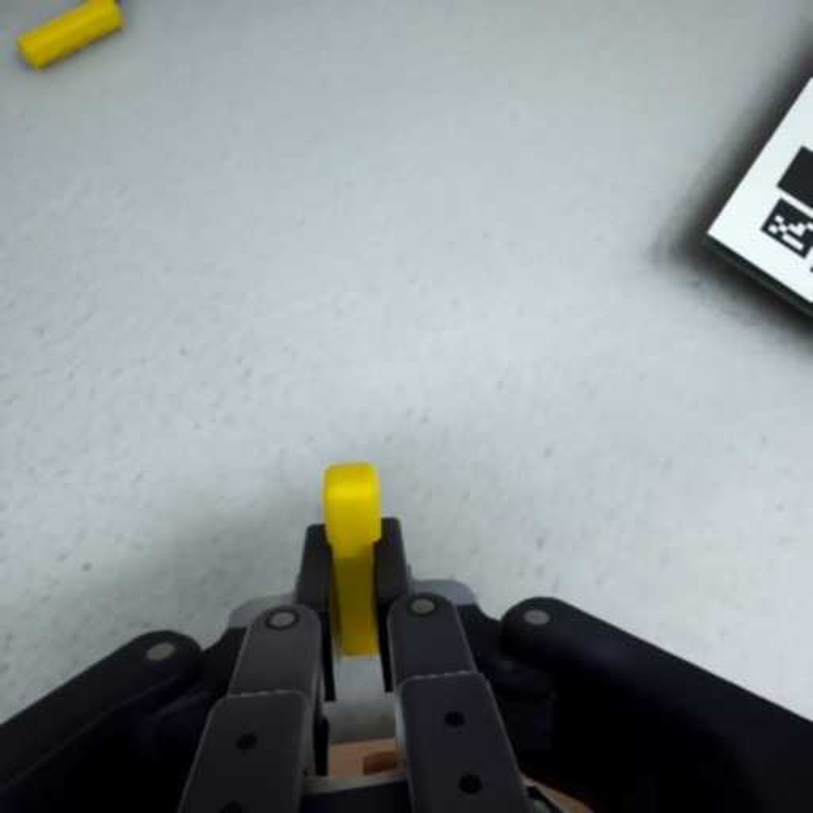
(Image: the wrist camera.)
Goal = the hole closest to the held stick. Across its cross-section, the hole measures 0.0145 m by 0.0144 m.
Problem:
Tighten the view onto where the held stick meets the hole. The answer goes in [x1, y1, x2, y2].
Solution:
[140, 343, 610, 813]
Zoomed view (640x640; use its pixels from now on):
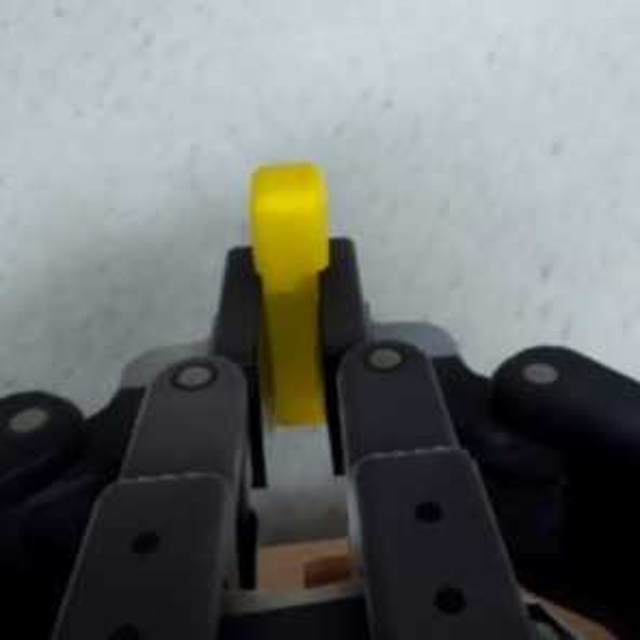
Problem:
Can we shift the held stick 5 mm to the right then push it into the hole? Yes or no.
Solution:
No. Swing the held stick's rear end 36° further from the camera, pivoting on its leading end. Then make that move, and guide it straight in.
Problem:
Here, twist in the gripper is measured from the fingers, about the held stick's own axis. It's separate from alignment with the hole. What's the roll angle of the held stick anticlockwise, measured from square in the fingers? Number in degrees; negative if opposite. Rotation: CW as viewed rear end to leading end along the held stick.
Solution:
0
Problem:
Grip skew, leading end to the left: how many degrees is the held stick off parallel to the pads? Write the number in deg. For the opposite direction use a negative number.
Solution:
0
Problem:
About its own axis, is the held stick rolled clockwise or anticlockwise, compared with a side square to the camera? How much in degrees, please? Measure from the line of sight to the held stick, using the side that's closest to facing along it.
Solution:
2° clockwise
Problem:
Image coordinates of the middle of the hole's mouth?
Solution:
[342, 573]
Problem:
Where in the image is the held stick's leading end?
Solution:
[303, 405]
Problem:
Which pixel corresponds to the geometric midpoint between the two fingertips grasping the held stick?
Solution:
[295, 293]
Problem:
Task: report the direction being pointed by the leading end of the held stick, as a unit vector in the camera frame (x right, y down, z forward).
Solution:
[0.02, 0.88, 0.48]
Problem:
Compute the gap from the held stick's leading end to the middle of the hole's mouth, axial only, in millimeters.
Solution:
31
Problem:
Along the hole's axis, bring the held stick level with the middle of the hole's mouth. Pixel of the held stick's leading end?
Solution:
[314, 576]
